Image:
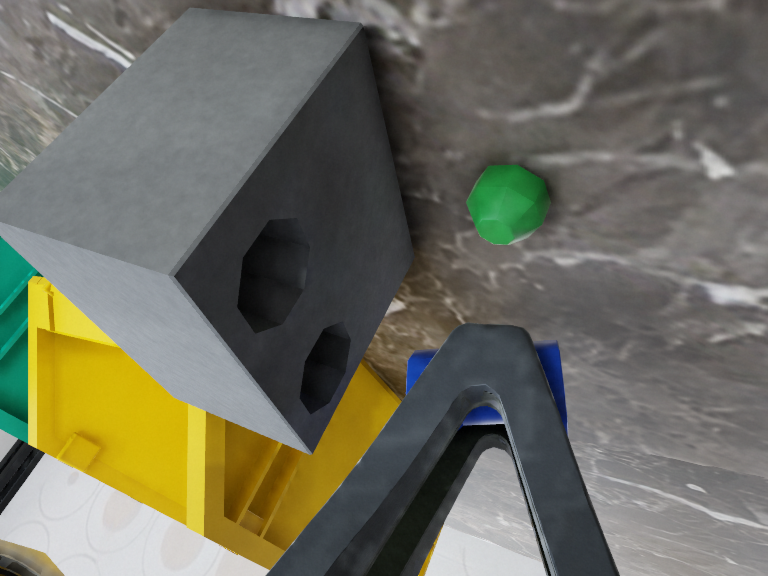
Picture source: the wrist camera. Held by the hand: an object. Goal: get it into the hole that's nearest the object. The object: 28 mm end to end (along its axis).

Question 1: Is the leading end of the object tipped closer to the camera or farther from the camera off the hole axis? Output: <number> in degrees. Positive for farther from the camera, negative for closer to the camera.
-3
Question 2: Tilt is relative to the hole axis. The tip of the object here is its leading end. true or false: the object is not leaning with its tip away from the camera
true
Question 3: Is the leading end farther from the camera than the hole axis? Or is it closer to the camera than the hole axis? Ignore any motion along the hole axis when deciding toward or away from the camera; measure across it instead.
Farther
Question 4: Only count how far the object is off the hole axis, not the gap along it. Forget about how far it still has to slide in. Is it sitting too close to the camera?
No
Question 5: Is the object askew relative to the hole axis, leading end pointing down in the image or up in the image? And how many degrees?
Down, 22 degrees
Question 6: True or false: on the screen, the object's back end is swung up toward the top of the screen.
True
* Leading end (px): (415, 396)
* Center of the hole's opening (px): (326, 367)
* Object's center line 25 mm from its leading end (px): (546, 389)
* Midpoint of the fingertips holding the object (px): (497, 355)
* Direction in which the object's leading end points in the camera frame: [-0.96, 0.10, 0.25]
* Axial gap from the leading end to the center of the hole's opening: 18.0 mm
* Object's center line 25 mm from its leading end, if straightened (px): (541, 440)
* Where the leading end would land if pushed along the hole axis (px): (337, 369)
